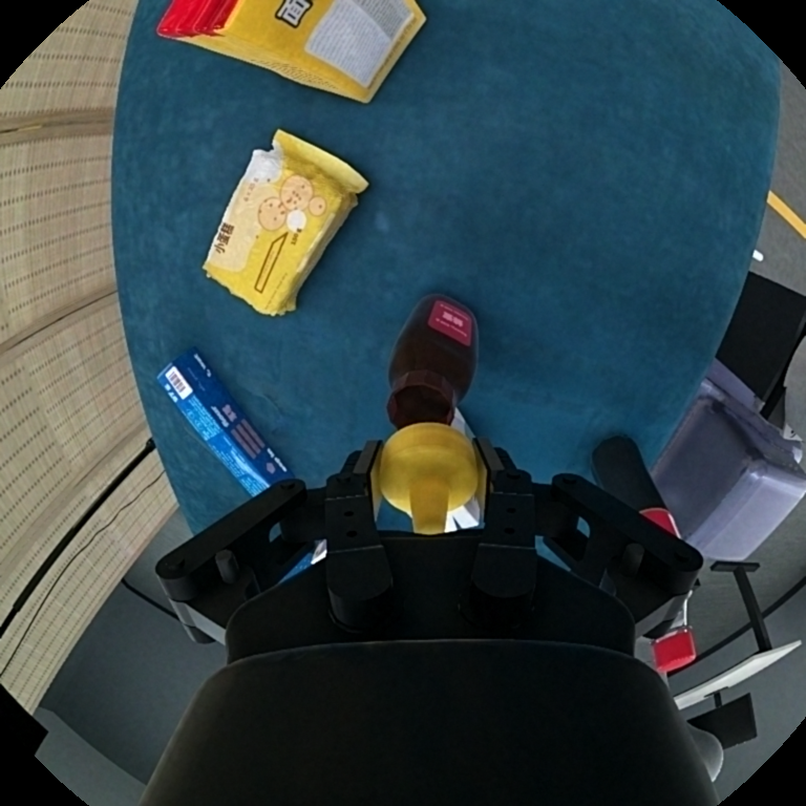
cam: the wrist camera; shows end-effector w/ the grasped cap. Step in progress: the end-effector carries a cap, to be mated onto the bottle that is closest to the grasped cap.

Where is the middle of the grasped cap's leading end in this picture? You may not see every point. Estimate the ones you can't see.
(428, 459)
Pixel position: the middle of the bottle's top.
(420, 412)
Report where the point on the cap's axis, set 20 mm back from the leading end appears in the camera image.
(429, 492)
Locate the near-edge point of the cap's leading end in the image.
(437, 422)
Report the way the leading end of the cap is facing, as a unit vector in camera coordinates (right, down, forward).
[0.04, -0.55, 0.84]
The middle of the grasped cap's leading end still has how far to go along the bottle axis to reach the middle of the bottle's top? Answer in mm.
31.4 mm
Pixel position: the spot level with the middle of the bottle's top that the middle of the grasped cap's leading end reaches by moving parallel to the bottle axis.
(436, 419)
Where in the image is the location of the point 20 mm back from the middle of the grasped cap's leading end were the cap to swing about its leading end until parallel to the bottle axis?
(421, 491)
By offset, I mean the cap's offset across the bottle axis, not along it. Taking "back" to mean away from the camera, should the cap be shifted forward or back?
forward
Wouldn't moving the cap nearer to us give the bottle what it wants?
Yes
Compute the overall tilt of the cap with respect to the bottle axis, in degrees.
8
